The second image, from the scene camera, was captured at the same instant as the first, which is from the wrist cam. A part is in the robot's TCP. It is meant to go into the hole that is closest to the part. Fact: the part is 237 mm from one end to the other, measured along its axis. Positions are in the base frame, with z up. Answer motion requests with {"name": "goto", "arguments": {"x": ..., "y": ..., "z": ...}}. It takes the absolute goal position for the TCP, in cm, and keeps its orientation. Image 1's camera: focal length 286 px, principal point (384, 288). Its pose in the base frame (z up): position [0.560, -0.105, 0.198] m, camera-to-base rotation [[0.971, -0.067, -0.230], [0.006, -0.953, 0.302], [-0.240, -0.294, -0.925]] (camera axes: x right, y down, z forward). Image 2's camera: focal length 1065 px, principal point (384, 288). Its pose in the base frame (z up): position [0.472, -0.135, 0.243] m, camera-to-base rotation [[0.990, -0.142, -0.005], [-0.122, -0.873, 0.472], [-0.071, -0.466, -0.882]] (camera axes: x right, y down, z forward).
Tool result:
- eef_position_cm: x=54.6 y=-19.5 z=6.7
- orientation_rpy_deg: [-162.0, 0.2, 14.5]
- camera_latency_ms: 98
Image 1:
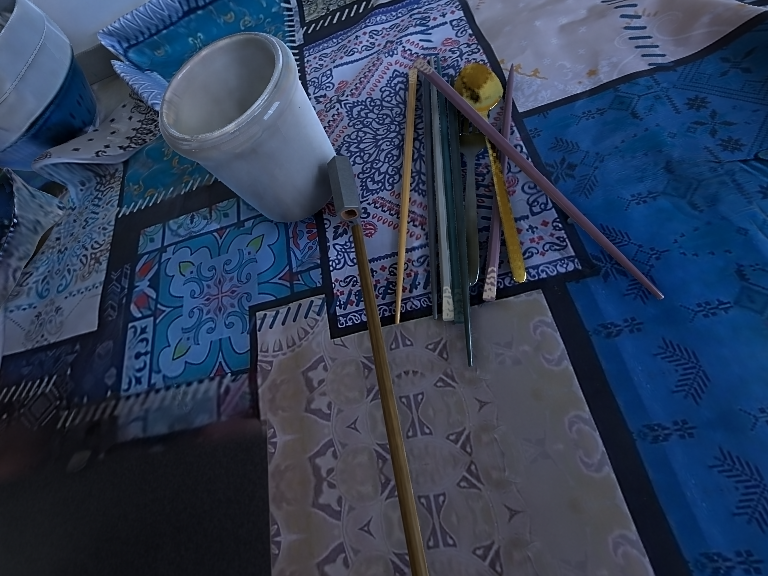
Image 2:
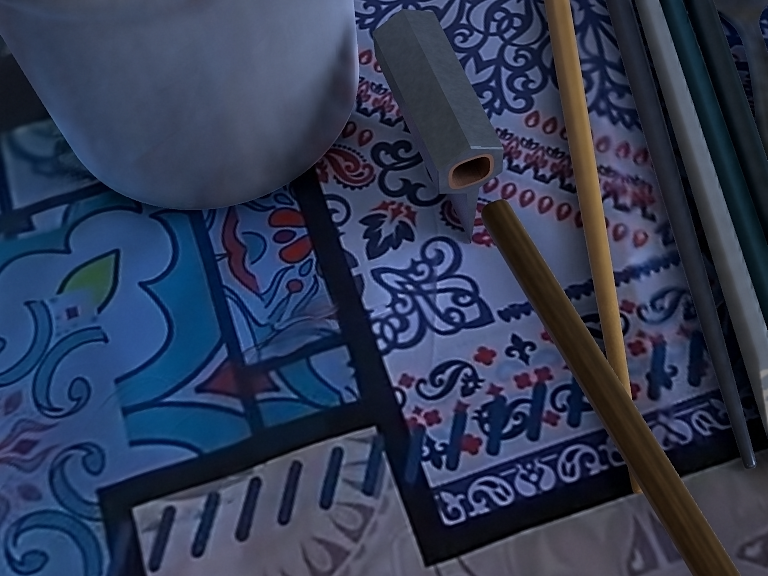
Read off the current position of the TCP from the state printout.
x=54.6 y=-19.5 z=6.7
